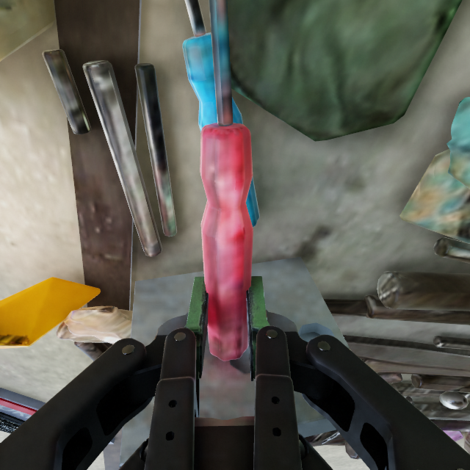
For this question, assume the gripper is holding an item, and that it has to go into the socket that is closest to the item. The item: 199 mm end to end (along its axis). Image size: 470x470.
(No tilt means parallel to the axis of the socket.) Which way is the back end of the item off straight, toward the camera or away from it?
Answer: Away from the camera, by 8.3°.

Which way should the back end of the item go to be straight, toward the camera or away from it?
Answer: Toward the camera, by 8.3°.

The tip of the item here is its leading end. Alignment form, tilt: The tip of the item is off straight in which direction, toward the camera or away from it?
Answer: The tip is off straight by 8.3° toward the camera.

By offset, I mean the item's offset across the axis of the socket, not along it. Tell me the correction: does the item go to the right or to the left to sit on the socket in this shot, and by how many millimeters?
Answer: To the right, 11.8 millimeters

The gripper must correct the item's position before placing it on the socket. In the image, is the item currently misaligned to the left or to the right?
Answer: To the left
